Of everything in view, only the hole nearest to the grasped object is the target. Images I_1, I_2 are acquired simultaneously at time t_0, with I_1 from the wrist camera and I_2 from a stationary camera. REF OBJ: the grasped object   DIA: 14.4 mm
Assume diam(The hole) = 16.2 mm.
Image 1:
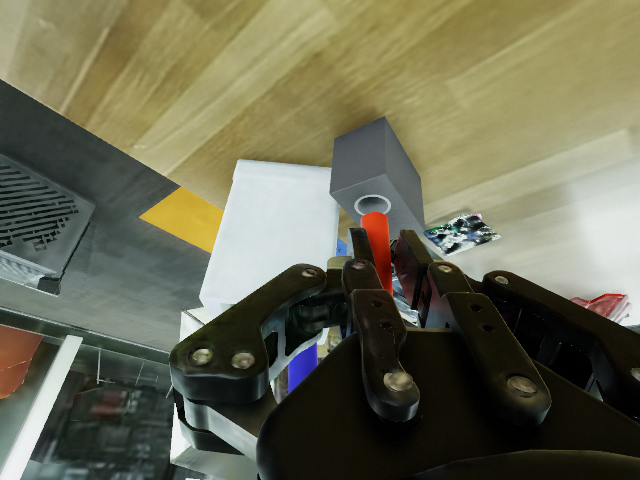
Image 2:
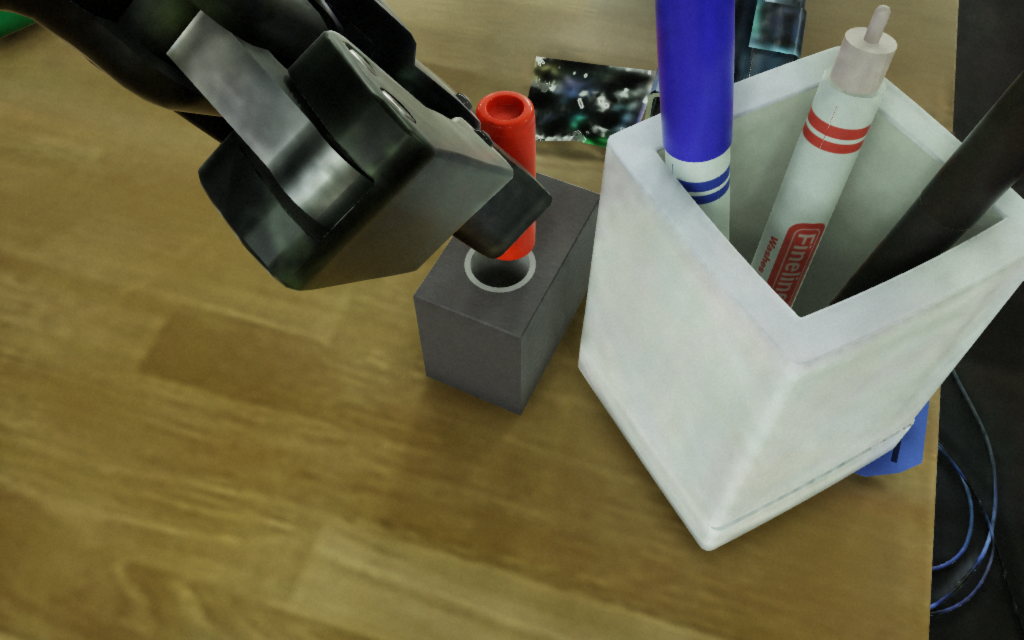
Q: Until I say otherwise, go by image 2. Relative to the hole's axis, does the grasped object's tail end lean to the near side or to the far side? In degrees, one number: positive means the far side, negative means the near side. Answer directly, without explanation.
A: +3
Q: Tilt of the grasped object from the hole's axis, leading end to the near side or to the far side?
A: near side
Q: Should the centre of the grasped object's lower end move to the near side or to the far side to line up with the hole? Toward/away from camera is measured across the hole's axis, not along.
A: near side
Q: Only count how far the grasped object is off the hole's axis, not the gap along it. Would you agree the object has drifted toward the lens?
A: No
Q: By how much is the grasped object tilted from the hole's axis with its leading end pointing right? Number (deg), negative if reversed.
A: 0
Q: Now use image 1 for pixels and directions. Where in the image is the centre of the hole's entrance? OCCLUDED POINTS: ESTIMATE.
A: x=372, y=206
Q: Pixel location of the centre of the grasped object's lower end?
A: x=374, y=219
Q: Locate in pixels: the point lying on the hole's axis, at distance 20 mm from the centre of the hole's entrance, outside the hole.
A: x=372, y=237
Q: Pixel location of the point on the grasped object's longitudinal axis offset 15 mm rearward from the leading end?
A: x=375, y=243
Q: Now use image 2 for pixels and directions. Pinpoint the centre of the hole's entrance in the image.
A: x=500, y=263
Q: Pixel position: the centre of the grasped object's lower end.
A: x=508, y=241
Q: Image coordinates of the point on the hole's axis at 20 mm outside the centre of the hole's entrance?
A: x=498, y=214
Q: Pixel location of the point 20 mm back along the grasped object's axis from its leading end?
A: x=507, y=186
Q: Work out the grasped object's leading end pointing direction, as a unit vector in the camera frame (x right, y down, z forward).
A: [0.01, 0.61, 0.79]
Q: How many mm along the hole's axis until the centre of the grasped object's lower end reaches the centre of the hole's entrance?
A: 6.1 mm
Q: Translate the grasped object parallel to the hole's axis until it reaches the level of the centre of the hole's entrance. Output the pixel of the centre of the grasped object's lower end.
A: x=508, y=255
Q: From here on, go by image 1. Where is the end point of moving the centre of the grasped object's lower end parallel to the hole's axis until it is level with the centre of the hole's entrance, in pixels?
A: x=374, y=210
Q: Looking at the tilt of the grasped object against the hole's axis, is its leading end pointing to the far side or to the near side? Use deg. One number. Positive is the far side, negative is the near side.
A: -1
